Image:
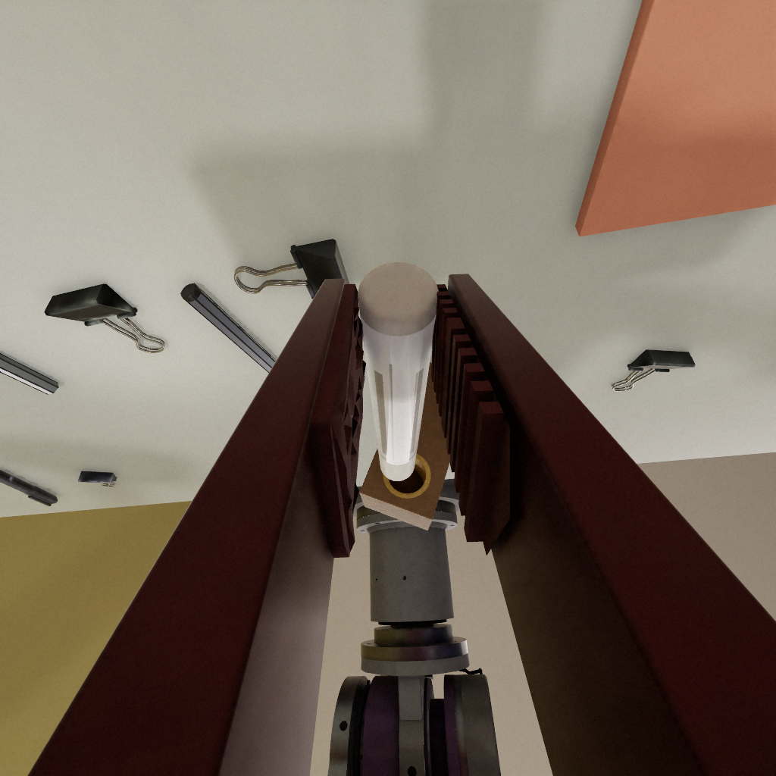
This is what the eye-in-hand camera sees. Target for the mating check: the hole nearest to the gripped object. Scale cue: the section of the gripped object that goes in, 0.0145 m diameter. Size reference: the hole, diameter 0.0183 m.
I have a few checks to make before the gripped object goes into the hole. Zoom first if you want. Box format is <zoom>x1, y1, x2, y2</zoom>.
<zoom>340, 390, 470, 520</zoom>
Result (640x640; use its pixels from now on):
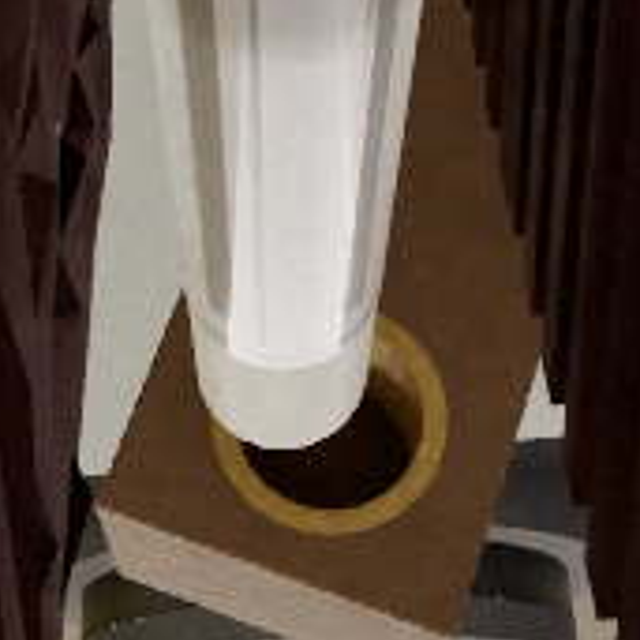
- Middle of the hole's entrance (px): [329, 414]
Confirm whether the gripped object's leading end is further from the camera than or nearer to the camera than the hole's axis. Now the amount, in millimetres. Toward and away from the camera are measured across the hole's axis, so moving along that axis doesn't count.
2.7 mm nearer
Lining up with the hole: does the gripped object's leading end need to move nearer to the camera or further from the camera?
Further
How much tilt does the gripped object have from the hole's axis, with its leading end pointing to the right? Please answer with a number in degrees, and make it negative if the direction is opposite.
0
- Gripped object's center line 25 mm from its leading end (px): [282, 267]
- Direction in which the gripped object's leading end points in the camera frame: [0.02, 0.47, 0.88]
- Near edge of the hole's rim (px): [326, 510]
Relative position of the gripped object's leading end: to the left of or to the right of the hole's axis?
Left
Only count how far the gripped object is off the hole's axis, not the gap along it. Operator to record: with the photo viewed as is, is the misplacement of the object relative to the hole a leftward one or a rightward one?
Leftward
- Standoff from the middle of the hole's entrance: 22.9 mm
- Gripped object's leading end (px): [282, 367]
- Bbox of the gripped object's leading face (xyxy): [197, 285, 367, 452]
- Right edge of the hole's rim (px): [424, 419]
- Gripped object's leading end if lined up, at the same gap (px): [334, 339]
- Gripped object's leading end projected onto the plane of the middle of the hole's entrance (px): [282, 439]
